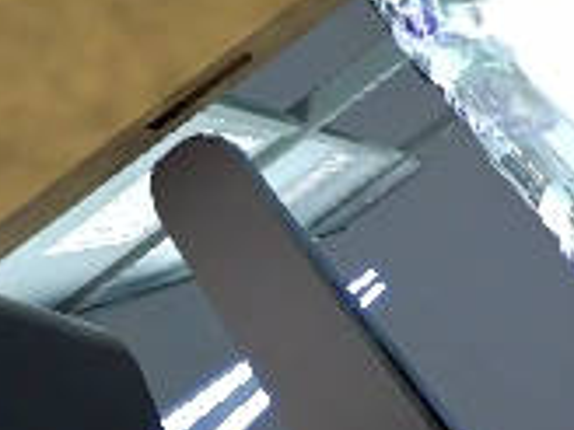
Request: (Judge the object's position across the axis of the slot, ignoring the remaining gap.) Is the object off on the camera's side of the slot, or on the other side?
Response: the other side
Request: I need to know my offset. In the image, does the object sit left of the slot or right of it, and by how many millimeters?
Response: Left of it, 5 mm
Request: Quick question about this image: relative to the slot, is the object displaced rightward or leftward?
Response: It's displaced leftward.
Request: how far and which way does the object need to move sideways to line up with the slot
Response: 5 mm right
